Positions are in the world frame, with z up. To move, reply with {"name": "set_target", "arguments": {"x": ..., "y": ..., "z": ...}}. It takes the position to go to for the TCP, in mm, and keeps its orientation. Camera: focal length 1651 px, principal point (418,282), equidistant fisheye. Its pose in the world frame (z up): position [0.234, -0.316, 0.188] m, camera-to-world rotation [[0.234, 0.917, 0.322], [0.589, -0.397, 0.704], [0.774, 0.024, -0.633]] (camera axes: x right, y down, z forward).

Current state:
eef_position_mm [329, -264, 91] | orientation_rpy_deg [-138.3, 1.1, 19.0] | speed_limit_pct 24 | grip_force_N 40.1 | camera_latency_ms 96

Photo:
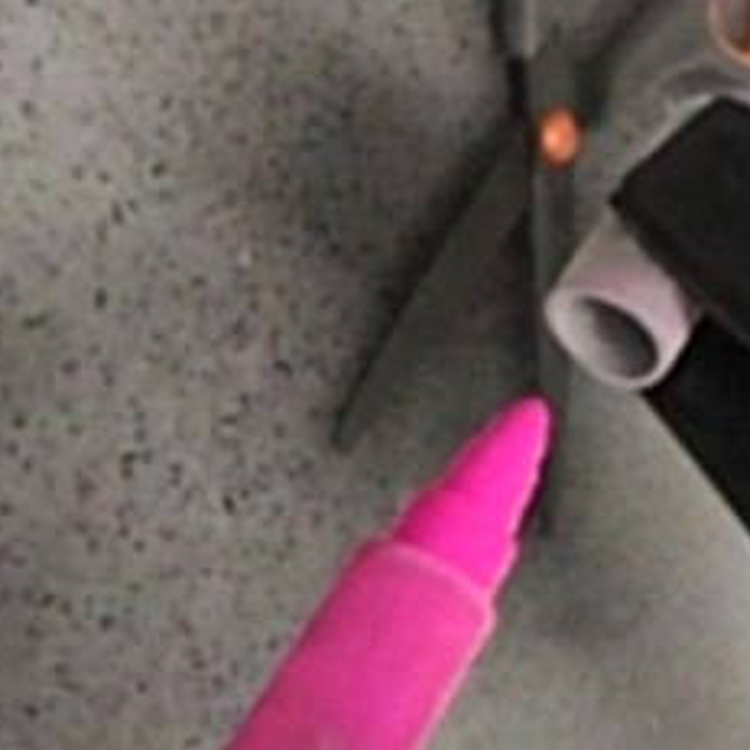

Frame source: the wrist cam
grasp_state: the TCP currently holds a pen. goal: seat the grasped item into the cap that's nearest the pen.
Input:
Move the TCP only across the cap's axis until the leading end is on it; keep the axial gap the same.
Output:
{"name": "set_target", "arguments": {"x": 330, "y": -264, "z": 94}}
